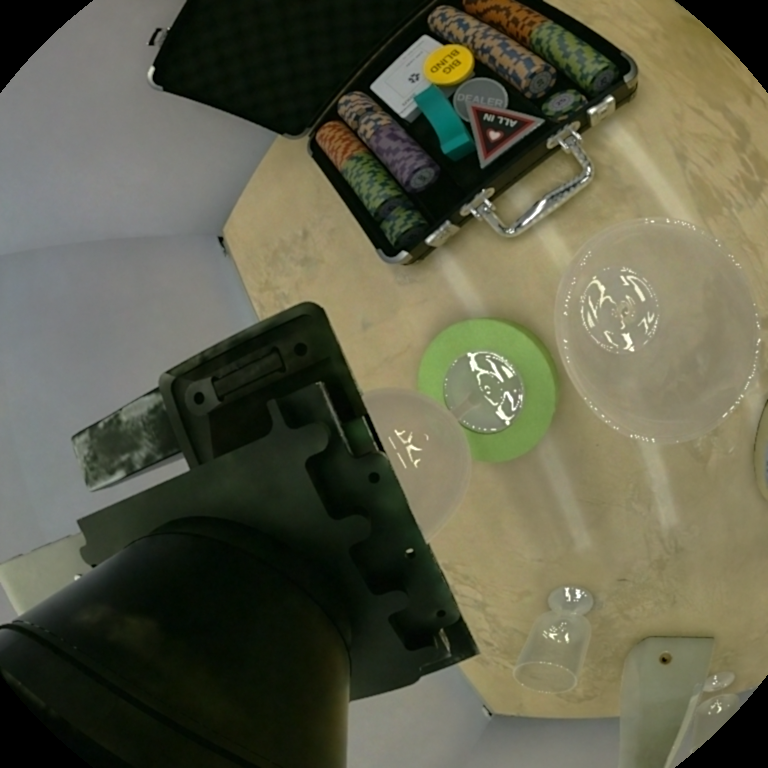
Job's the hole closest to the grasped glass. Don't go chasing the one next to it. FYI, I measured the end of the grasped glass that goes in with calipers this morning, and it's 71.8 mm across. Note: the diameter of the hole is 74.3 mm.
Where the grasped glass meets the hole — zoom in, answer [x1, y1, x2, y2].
[300, 260, 570, 530]
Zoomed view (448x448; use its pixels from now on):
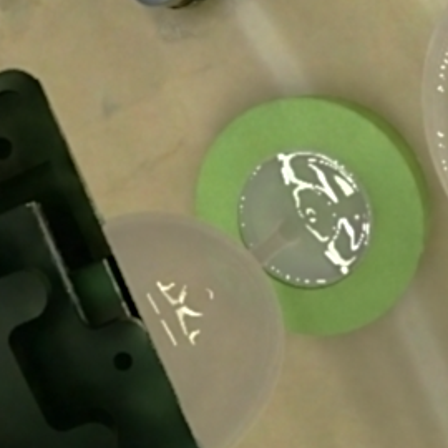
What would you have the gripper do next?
Shift the grasped glass 4.0 mm left and 5.7 mm down in the image. Then push it straight in.
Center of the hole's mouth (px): (300, 223)
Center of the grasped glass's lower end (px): (304, 217)
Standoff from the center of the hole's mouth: 7.1 mm
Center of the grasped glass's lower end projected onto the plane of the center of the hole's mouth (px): (308, 214)
